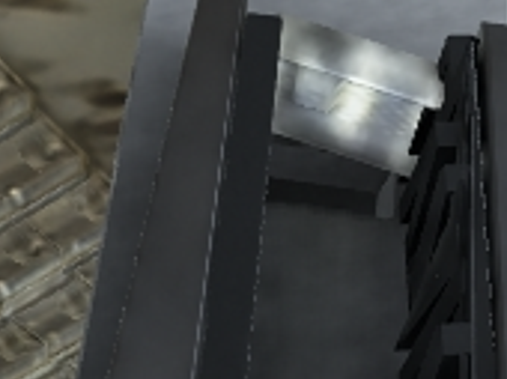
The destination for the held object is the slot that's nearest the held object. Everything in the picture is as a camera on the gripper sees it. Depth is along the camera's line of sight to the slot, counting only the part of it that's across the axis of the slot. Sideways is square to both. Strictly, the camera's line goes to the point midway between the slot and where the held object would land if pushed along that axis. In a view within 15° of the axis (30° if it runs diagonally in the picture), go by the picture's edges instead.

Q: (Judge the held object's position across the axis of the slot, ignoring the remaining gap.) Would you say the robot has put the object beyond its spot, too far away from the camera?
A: Yes
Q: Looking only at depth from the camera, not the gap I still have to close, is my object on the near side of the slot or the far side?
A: It's on the far side.
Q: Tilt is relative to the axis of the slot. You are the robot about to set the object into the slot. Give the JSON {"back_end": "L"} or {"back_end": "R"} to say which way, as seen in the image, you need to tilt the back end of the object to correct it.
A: {"back_end": "R"}
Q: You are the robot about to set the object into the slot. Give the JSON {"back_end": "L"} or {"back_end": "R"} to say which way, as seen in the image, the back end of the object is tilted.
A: {"back_end": "L"}
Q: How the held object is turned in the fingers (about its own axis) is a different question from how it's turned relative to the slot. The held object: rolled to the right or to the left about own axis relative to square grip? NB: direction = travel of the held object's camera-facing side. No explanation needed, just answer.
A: Left
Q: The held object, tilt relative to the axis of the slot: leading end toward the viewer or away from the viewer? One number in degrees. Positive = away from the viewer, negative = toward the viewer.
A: -3
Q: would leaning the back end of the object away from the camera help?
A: no
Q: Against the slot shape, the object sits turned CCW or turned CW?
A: CW
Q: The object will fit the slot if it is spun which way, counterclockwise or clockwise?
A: counterclockwise
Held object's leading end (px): (341, 138)
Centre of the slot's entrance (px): (308, 177)
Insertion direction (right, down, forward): [-0.24, 0.45, 0.86]
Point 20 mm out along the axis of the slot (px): (353, 77)
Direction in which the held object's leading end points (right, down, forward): [-0.14, 0.54, 0.83]
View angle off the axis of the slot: 27°
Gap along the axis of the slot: 6.5 mm
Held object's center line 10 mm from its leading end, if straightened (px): (365, 86)
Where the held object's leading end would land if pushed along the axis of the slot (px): (327, 167)
